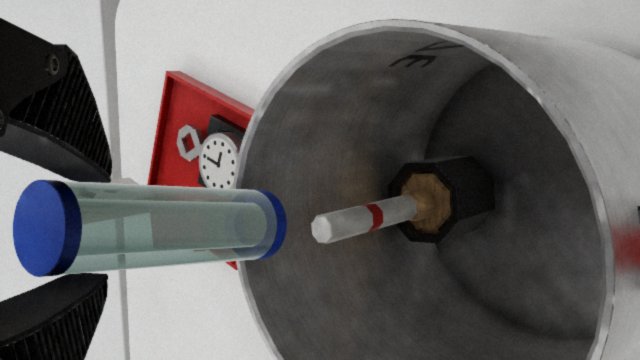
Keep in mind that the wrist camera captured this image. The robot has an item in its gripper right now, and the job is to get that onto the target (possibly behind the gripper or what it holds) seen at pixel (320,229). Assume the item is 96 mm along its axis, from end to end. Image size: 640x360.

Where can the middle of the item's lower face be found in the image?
(260, 224)
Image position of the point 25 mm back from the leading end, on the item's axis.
(215, 225)
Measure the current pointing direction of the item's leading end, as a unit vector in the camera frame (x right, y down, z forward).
[0.60, 0.04, 0.80]
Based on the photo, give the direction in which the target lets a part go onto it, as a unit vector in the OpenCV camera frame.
[0.65, -0.11, 0.75]
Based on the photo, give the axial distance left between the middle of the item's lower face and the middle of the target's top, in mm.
29.2
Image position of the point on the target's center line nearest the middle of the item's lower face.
(273, 242)
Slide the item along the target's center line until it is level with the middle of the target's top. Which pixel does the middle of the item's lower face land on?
(308, 213)
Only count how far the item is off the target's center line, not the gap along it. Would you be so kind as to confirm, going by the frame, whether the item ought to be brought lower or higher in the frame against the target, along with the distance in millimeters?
Lower, 8.2 mm
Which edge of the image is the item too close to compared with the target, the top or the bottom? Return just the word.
top
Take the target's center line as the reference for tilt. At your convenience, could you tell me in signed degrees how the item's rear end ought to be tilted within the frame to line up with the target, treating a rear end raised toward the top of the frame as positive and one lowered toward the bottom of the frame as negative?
-8°
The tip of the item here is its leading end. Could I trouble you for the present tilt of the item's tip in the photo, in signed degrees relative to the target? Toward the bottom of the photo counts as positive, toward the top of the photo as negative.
+8°
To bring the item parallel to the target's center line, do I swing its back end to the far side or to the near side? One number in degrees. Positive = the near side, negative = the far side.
-6
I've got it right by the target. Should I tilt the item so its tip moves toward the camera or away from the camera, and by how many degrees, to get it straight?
Tip toward the camera, 6°
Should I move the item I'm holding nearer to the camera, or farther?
I should move it nearer.
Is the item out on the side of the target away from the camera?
Yes
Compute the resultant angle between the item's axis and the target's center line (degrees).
10
